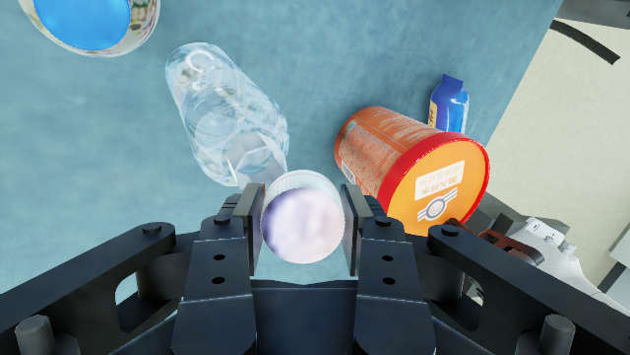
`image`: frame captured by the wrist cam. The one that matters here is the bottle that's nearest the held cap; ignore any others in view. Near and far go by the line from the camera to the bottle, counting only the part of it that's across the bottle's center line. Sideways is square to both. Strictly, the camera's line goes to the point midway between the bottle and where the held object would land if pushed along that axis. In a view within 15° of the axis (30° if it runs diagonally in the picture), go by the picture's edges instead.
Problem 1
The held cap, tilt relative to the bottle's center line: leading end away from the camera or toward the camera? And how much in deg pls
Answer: 24 deg away
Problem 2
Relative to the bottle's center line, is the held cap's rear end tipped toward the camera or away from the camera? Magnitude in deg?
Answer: 24 deg toward
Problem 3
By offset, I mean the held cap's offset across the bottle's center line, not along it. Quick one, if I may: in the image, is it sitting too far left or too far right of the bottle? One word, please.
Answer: right
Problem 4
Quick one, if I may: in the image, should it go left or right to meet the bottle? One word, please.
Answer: left
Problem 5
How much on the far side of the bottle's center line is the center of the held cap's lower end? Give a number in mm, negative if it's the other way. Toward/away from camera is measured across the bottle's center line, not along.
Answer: 4
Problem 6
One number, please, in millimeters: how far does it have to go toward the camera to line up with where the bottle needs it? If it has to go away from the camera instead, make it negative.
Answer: +4 mm
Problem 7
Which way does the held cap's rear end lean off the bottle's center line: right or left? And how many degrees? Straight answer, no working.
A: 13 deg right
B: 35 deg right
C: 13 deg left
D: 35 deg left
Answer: C
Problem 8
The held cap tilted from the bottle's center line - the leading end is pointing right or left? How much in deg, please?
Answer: 13 deg right
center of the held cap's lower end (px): (302, 206)
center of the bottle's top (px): (262, 171)
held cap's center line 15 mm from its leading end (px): (302, 221)
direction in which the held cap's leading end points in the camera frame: [-0.03, -0.30, 0.95]
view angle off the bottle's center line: 34 deg
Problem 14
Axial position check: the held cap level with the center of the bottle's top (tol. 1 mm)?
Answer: no
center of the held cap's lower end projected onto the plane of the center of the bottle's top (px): (276, 169)
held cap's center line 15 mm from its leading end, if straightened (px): (318, 228)
